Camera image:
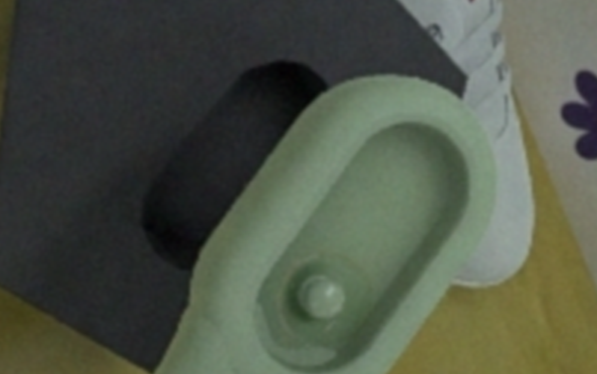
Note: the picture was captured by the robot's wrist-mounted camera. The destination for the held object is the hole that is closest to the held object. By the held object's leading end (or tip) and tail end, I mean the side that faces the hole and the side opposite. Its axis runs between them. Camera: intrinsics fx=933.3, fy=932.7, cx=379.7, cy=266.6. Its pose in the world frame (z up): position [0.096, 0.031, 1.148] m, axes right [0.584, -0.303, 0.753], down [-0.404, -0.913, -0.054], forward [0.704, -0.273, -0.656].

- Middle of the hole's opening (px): (244, 170)
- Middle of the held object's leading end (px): (301, 217)
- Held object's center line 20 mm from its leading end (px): (328, 231)
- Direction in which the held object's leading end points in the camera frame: [-0.35, -0.20, 0.92]
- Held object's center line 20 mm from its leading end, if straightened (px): (337, 252)
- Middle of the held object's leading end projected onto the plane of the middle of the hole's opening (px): (259, 176)
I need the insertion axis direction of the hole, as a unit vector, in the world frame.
[0.48, 0.27, -0.83]
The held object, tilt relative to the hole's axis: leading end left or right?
Right
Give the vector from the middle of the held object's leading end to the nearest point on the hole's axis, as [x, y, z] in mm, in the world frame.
[-3.2, 2.9, -0.9]
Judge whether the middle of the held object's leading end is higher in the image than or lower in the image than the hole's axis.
Lower
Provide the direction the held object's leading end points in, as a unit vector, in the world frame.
[0.52, 0.04, -0.86]
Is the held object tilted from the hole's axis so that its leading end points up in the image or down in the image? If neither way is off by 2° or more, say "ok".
Down
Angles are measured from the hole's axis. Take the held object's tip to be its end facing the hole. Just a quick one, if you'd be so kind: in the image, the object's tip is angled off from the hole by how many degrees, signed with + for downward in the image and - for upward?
+13°
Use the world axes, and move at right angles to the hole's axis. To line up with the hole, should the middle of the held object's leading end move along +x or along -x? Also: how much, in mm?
3.2 mm -x
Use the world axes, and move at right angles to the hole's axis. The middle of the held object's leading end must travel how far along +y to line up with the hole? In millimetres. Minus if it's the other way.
2.9
